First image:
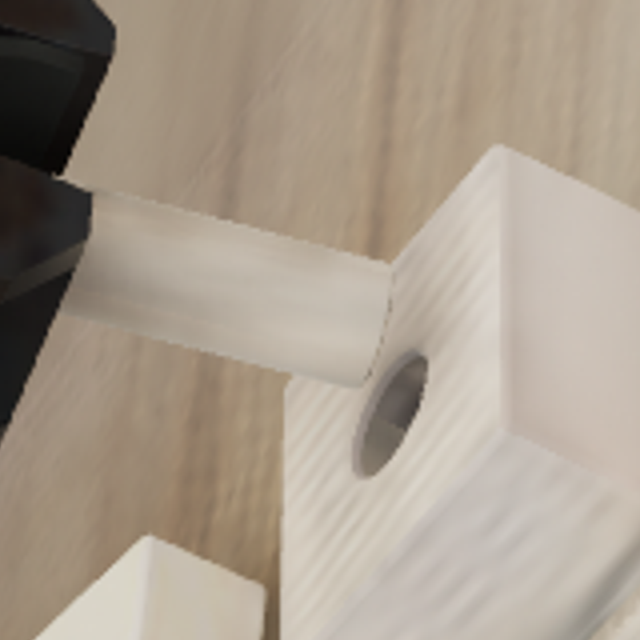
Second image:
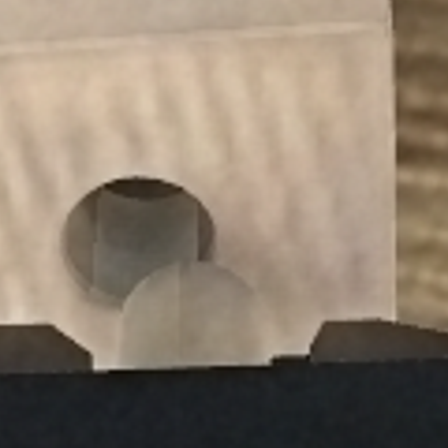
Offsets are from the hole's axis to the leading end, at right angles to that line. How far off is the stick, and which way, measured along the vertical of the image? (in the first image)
5.1 mm toward the top
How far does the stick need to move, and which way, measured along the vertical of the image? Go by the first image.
5.1 mm toward the bottom
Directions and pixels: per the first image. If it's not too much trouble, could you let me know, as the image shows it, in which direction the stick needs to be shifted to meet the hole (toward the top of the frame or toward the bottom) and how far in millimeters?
Toward the bottom of the frame, 5.1 mm
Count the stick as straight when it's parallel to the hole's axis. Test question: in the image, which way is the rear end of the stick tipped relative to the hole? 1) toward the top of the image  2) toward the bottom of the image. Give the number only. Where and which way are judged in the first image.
2
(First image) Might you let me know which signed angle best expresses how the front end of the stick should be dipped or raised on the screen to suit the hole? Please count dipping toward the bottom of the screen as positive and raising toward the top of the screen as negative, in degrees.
+10°
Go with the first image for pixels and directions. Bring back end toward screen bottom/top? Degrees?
Toward screen top, 10°
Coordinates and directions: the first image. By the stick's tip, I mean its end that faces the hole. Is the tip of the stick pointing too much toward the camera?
Yes
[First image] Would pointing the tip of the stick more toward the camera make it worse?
Yes
